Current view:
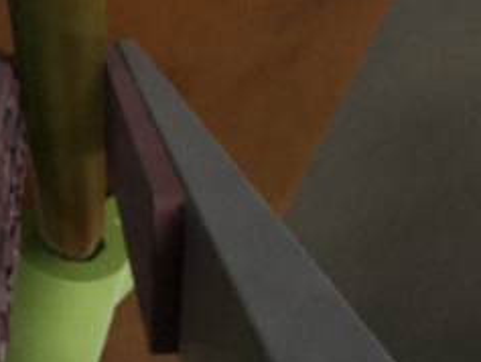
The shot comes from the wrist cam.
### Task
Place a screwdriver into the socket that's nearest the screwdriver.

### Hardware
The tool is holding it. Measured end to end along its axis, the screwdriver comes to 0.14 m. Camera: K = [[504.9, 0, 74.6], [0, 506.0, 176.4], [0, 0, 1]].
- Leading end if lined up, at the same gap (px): (73, 234)
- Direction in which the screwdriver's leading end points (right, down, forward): [0.05, 0.72, 0.69]
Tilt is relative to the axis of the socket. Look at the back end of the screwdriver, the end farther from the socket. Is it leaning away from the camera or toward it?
Toward it
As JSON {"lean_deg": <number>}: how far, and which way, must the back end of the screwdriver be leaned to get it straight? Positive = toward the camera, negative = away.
{"lean_deg": -10}
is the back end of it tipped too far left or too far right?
left
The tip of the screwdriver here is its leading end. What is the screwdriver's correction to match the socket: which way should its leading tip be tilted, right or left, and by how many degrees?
Left, 10 degrees
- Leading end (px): (74, 248)
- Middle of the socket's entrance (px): (72, 238)
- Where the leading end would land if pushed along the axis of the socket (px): (73, 251)
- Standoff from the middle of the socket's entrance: 1.2 mm
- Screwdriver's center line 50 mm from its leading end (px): (60, 67)
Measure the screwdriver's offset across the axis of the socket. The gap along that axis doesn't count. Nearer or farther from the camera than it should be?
nearer
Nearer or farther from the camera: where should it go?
farther
